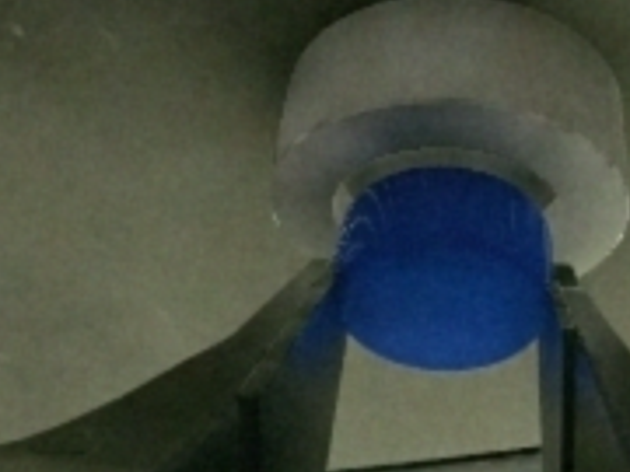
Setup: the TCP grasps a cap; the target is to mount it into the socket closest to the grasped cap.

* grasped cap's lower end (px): [445, 243]
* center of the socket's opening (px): [447, 219]
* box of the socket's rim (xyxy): [332, 147, 564, 277]
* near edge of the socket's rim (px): [452, 147]
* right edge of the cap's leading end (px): [551, 249]
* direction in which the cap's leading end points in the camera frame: [0.02, -0.65, 0.76]
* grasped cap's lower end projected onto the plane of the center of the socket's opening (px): [446, 217]
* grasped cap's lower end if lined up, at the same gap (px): [446, 245]
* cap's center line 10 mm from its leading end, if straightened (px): [441, 303]
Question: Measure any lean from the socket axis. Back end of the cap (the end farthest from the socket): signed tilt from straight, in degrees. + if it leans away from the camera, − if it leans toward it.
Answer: -10.3°
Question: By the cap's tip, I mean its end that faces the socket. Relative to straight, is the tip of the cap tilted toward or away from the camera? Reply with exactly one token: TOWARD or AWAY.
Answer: AWAY
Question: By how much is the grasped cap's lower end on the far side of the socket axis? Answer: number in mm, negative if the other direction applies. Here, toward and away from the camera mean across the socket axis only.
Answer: 0
